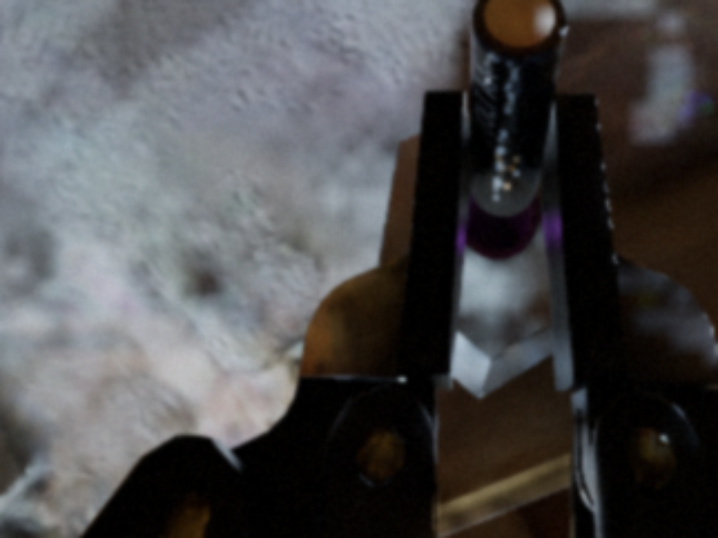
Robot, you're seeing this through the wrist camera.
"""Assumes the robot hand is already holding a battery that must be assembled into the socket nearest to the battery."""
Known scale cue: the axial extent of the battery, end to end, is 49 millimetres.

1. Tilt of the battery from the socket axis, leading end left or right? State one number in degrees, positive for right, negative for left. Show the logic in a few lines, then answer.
Leading end at [503, 181]
30 mm back along its center line: [518, 96]
If it were straight, that would be at [521, 94]
The difference has a component of 2.2 px left
At about 6.43 px/mm, that's 2.2 / 6.43 = 0.3 mm
Its back end leans asin(0.3 / 30) = 1° that way, so its leading end points right
Answer: 1
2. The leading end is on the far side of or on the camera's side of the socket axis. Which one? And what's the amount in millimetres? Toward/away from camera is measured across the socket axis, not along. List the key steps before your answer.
Leading end at [503, 181], socket at [496, 209]
Gap along the axis ≈ 16.5 mm
Pushed straight in, it lands at [495, 218]
Its miss has a component of 8.6 px towards the camera
Scale that way ≈ 4.92 px/mm
Offset = 8.6 / 4.92 = 1.7 mm
Answer: 1.7 mm to the camera's side
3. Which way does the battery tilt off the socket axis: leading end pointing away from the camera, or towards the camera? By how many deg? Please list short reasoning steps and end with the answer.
Leading end at [503, 181]
30 mm back along its center line: [518, 96]
If it were straight, that would be at [521, 94]
The difference has a component of 3.2 px towards the camera
At about 5.59 px/mm, that's 3.2 / 5.59 = 0.6 mm
Its back end leans asin(0.6 / 30) = 1° that way, so its leading end points away from the camera
Answer: 1° away
